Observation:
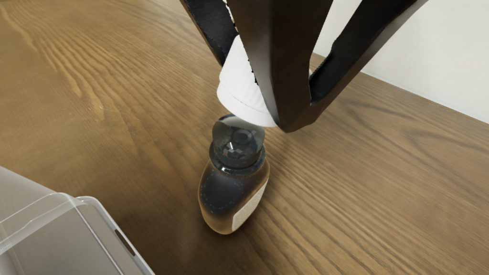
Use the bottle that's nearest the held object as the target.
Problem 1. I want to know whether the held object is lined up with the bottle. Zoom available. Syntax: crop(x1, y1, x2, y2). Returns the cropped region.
crop(170, 50, 310, 190)
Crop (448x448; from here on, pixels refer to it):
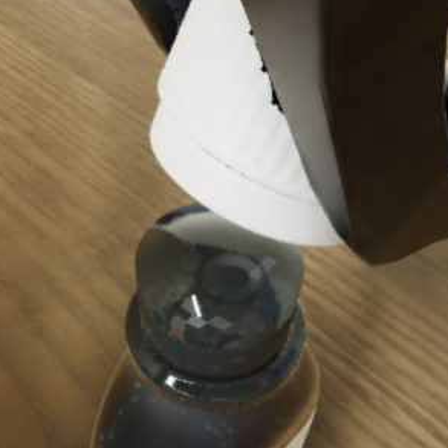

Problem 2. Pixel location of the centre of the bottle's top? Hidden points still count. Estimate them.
[220, 260]

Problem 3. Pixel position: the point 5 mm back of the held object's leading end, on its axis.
[275, 140]

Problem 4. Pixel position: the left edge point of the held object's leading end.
[150, 129]

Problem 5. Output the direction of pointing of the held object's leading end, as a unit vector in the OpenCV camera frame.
[-0.39, 0.73, 0.57]

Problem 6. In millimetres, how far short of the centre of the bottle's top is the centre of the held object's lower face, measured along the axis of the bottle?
14.0 mm

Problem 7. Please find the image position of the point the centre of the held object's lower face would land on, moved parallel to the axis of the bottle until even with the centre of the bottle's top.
[250, 247]

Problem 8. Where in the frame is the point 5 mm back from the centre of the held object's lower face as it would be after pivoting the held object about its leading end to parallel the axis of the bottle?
[263, 142]

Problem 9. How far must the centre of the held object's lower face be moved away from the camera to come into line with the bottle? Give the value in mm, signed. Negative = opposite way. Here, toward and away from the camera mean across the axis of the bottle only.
-2.9

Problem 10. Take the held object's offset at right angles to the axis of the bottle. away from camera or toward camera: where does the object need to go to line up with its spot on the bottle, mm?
toward camera, 2.9 mm

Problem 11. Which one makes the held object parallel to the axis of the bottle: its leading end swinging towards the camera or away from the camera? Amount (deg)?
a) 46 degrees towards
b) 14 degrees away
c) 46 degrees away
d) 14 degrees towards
b
